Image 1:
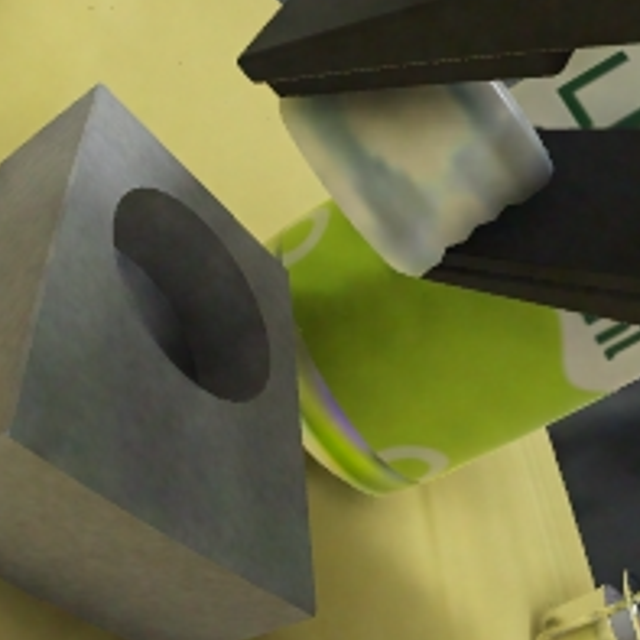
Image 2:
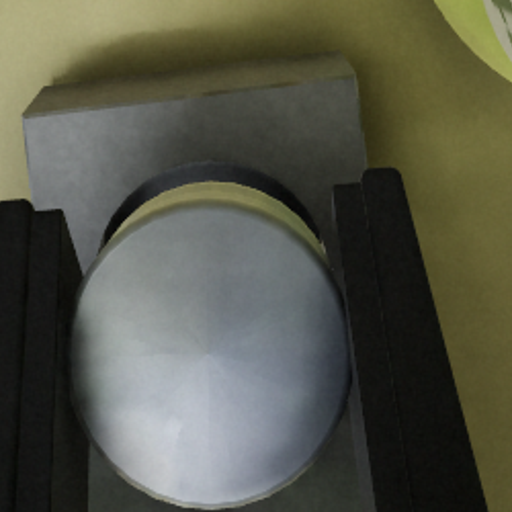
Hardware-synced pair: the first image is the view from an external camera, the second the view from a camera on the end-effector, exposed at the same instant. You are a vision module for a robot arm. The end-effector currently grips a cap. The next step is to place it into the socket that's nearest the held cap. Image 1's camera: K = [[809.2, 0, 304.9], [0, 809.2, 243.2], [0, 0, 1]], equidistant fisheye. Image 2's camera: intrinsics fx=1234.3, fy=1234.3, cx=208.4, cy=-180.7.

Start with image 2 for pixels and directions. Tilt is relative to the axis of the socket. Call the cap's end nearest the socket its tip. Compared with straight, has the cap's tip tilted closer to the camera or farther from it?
Farther from the camera.
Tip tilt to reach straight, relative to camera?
9° toward the camera.
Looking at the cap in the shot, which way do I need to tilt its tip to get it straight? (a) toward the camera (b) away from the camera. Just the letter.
a
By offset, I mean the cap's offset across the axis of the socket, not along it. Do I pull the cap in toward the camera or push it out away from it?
Push it out away from the camera, 4.0 mm.
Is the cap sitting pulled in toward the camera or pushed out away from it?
Pulled in toward the camera, 4.0 mm.
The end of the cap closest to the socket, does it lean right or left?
It leans right.
